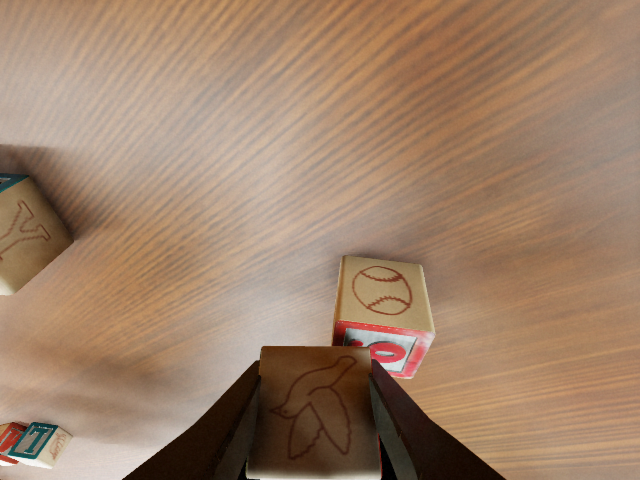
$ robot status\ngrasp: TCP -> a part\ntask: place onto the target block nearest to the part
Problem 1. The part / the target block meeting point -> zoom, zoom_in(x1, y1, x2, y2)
zoom_in(110, 140, 450, 480)
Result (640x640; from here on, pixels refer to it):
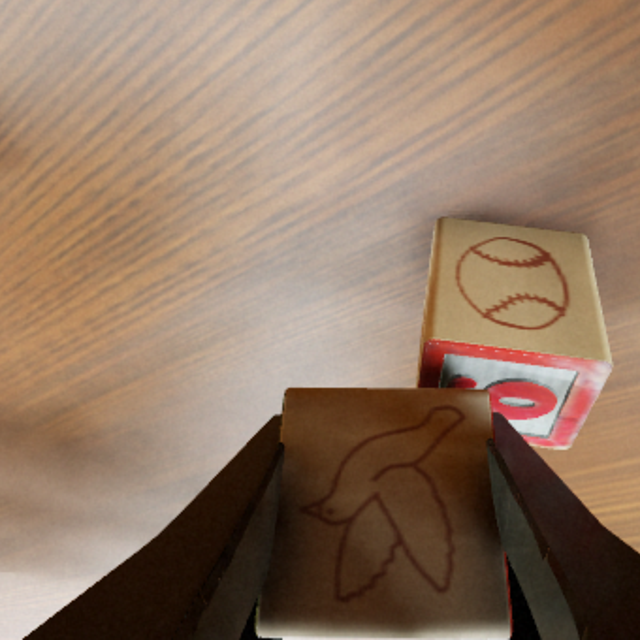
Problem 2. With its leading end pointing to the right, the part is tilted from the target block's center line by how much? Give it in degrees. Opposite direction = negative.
-6
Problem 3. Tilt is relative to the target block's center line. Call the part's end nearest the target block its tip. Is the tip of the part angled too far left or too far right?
Too far left
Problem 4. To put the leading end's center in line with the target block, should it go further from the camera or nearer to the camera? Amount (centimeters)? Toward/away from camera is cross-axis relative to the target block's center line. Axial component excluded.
further, 0.10 cm
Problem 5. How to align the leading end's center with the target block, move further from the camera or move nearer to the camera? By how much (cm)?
further, 0.10 cm
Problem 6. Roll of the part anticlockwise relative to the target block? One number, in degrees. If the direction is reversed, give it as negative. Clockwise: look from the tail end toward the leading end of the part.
2
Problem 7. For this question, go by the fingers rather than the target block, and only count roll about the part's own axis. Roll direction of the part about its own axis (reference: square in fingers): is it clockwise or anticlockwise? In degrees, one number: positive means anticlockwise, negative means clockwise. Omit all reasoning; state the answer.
0
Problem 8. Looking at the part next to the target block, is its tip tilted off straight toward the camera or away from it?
Its tip is tilted off toward the camera.
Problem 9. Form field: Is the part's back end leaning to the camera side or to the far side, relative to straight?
The back end leans 13° to the far side.
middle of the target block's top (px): (503, 400)
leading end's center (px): (388, 414)
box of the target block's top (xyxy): [410, 338, 617, 452]
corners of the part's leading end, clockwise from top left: (284, 383), (490, 385), (469, 438), (308, 437)
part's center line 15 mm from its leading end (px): (386, 516)
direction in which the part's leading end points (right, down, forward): [0.01, -0.79, 0.61]
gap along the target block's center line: 0.51 cm
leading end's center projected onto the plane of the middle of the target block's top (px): (391, 387)
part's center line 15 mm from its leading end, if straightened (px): (375, 509)
